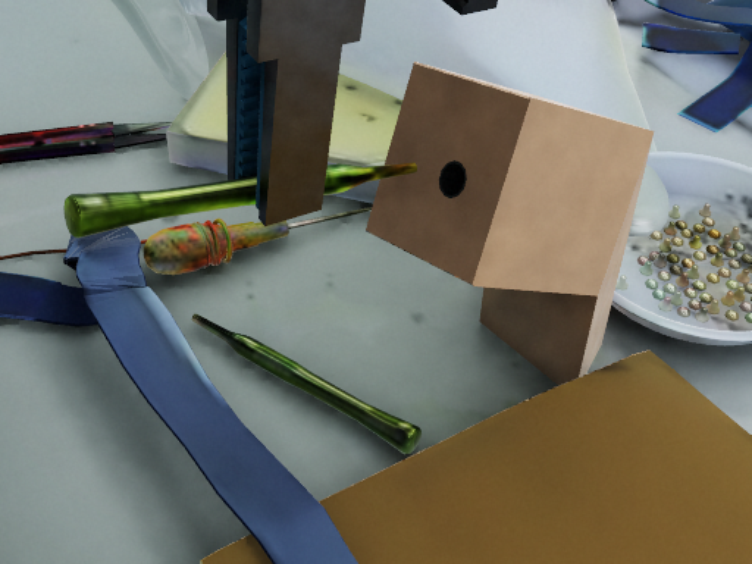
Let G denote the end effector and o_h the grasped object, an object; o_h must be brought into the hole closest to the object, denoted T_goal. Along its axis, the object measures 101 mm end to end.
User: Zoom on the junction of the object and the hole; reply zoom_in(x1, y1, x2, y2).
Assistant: zoom_in(350, 80, 510, 240)
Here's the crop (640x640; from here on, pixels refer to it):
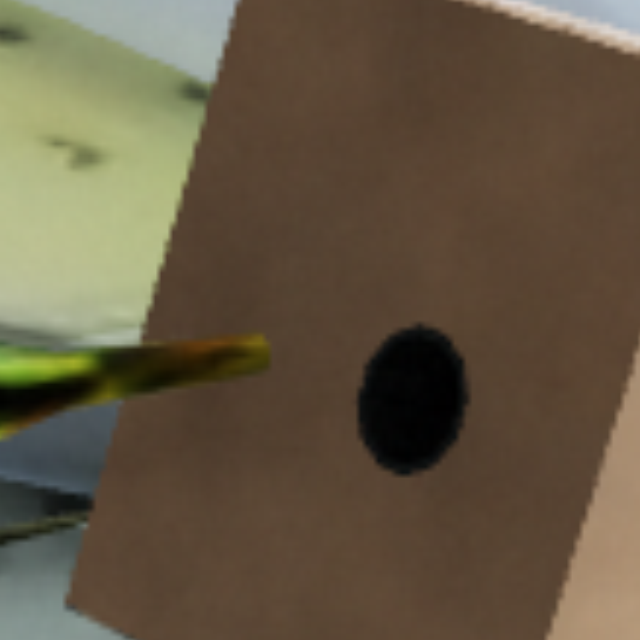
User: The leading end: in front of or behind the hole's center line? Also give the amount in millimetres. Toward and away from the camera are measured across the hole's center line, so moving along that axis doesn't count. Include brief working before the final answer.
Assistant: Leading end at (257, 353), hole at (412, 400)
Gap along the axis ≈ 14.2 mm
Pushed straight in, it lands at (392, 377)
Its miss has a component of 23.6 px away from the viewer
Scale that way ≈ 9.73 px/mm
Offset = 23.6 / 9.73 = 2.4 mm
Answer: behind, 2.4 mm
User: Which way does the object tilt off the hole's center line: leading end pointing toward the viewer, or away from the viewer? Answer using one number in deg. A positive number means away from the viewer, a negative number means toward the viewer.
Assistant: -7
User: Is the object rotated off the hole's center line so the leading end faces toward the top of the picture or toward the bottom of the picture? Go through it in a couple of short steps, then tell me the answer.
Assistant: Leading end at (257, 353)
20 mm back along its center line: (26, 386)
If it were straight, that would be at (51, 315)
The difference has a component of 74.4 px toward the bottom of the picture
At about 14.55 px/mm, that's 74.4 / 14.55 = 5.1 mm
Its rear end leans asin(5.1 / 20) = 15° that way, so its leading end points toward the top of the picture
Answer: up
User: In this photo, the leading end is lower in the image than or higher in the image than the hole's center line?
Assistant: higher
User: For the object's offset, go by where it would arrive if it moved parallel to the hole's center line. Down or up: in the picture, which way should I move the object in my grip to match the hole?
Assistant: down
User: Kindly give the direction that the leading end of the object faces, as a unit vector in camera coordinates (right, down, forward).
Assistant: [0.82, -0.18, 0.54]
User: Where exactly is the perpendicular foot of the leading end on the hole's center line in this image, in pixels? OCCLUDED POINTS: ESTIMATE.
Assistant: (276, 376)
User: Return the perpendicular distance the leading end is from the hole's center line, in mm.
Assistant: 2.8 mm
